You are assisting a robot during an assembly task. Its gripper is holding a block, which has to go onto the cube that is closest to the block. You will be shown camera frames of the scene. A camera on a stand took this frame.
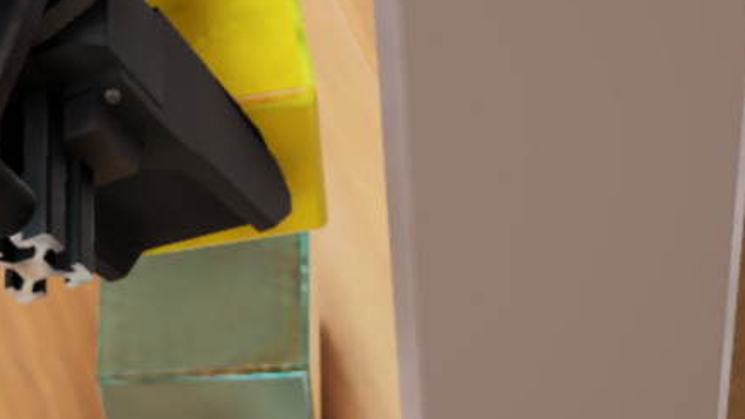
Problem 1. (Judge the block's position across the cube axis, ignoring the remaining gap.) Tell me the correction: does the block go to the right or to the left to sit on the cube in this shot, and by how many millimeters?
To the left, 2.9 millimeters

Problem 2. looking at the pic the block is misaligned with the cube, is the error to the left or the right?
to the right

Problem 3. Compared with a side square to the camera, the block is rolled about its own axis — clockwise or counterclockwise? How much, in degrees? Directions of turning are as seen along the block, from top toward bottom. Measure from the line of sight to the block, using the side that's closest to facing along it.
counterclockwise, 1°

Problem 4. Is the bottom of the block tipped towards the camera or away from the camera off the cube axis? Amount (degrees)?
0°

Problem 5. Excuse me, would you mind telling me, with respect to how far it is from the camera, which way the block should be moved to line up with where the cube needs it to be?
Nearer the camera

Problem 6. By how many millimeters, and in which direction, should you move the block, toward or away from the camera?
2.6 mm toward the camera

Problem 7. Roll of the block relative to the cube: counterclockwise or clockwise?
counterclockwise

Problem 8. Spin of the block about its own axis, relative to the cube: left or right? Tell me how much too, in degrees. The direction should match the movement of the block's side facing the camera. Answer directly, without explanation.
right, 8°

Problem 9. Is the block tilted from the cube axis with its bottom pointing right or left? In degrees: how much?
0°
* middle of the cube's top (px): (203, 284)
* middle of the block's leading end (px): (207, 161)
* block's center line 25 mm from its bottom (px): (189, 42)
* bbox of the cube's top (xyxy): [93, 191, 311, 380]
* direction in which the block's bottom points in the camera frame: [0.08, 0.60, 0.79]
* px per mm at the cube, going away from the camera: 5.9
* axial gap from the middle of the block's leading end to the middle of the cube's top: 0.0241 m
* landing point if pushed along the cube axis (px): (221, 266)
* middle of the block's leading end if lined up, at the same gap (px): (187, 180)
